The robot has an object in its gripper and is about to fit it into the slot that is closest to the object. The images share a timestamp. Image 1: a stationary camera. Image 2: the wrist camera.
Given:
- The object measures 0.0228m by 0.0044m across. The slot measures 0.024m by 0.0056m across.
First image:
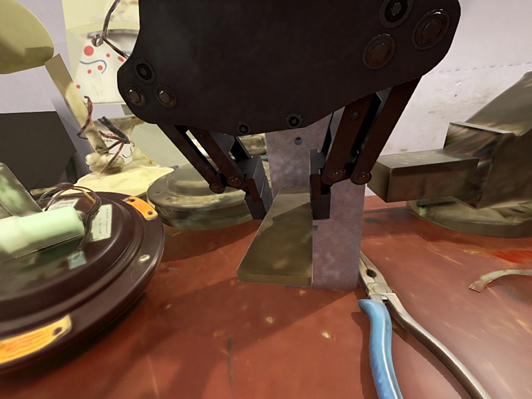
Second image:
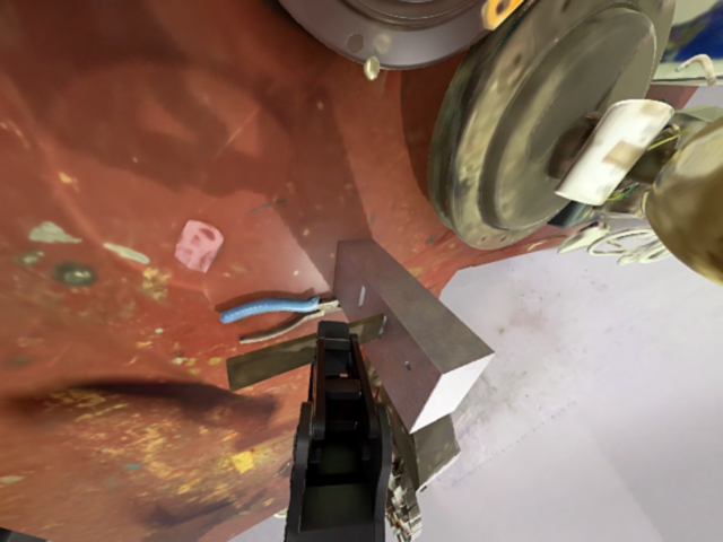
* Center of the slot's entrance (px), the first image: (301,189)
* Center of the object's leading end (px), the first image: (296,188)
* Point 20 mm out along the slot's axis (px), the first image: (301,200)
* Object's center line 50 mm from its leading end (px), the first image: (289,216)
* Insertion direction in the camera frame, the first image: [0.14, -0.43, 0.89]
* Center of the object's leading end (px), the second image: (379,326)
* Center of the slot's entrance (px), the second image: (381,326)
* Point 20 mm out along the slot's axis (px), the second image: (357,332)
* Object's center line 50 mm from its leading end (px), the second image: (315,347)
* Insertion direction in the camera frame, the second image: [0.90, -0.11, 0.43]
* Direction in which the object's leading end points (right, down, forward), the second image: [0.83, -0.12, 0.55]
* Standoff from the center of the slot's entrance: 3.1 mm
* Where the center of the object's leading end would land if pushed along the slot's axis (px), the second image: (383,325)
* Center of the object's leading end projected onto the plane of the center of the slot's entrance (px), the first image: (296,187)
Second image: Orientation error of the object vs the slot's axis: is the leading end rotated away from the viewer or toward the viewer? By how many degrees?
Away, 7 degrees
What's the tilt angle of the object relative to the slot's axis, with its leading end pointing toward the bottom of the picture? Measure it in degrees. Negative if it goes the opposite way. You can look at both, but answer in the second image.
-3
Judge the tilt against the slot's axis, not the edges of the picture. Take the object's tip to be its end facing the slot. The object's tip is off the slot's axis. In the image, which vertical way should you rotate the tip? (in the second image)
Down
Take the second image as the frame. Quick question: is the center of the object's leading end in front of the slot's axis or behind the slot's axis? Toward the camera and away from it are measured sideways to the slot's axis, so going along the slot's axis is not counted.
In front
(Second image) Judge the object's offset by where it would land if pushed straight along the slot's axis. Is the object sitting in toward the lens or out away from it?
in
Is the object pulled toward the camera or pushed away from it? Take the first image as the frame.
pulled
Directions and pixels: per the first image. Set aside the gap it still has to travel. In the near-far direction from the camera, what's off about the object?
It's too near the camera.
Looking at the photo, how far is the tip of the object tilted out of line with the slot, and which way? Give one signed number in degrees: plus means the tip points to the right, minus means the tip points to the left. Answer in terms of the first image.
4°
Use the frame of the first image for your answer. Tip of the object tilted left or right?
Right
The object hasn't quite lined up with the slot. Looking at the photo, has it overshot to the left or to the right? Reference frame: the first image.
It has overshot to the left.
